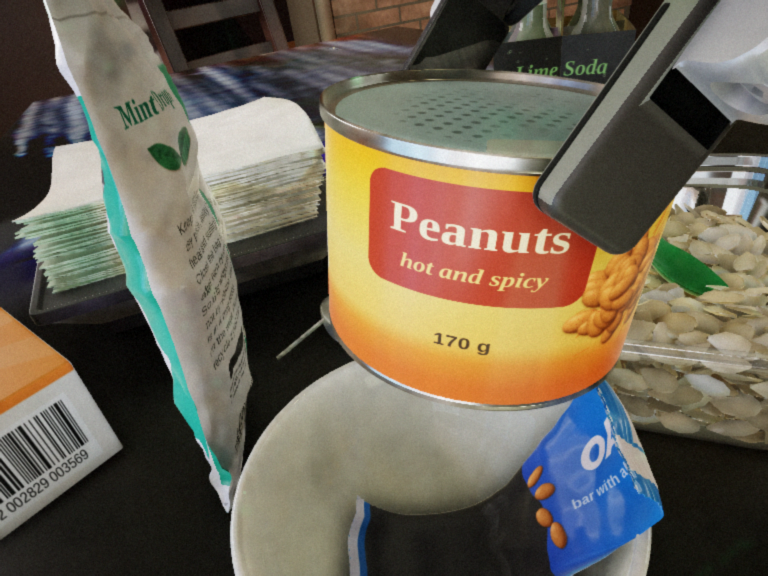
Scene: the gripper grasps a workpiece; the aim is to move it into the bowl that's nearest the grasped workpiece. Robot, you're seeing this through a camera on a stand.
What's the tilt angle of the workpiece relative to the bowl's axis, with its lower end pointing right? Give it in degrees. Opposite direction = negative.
-9.7
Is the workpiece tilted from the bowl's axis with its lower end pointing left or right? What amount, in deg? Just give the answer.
Left, 9.7 degrees
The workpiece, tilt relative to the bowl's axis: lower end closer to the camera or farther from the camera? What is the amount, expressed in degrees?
Closer, 2.2 degrees
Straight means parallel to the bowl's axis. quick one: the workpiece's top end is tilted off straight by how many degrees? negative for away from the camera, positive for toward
-2.2°
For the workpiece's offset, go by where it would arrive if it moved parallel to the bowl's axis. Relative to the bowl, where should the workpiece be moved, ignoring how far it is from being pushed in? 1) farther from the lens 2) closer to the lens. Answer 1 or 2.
2
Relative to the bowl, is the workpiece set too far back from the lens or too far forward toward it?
Too far back from the lens, 29.6 mm.
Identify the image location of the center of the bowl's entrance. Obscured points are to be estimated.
(429, 471)
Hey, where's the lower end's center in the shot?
(471, 308)
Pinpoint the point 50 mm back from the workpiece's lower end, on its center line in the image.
(496, 140)
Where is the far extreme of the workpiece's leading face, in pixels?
(459, 244)
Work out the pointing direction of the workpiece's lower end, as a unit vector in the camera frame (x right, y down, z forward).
[-0.04, 0.85, 0.53]
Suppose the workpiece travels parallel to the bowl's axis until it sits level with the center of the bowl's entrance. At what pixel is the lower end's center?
(475, 393)
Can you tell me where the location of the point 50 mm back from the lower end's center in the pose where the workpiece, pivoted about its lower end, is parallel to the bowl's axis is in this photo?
(462, 144)
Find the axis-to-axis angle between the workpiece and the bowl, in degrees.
9.9 degrees
